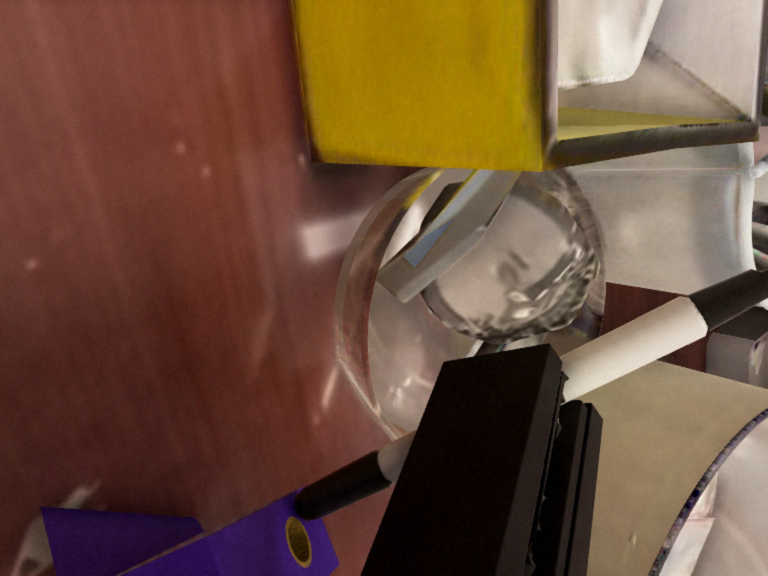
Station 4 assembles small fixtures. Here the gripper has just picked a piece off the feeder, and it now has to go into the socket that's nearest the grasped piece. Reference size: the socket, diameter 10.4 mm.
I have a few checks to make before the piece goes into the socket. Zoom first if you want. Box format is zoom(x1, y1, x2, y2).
zoom(250, 376, 450, 576)
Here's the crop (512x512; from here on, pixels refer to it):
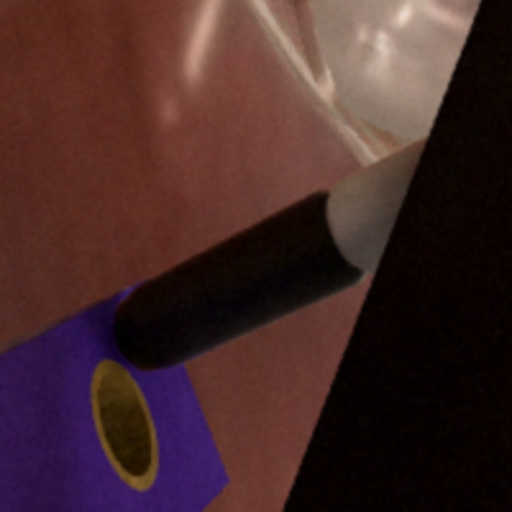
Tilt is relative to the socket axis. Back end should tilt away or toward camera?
away
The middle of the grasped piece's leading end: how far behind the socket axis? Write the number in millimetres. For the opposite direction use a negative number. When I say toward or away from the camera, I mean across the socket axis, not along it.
4.6
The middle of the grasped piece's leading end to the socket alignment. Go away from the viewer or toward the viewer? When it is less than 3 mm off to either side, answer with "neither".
Toward
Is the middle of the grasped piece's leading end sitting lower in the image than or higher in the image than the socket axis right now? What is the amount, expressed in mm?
7.5 mm higher
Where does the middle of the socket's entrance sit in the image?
(125,423)
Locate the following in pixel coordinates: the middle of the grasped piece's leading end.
(131,338)
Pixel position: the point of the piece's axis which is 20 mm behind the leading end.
(283,263)
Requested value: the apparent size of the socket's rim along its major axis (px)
110
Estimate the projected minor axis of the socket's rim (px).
45
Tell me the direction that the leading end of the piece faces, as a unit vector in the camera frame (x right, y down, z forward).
[-0.82, 0.49, 0.30]
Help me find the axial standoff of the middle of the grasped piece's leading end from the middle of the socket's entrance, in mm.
1.6
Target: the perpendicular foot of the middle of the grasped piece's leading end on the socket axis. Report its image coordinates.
(139,417)
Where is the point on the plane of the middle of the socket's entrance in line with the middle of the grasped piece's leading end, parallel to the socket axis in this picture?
(117,344)
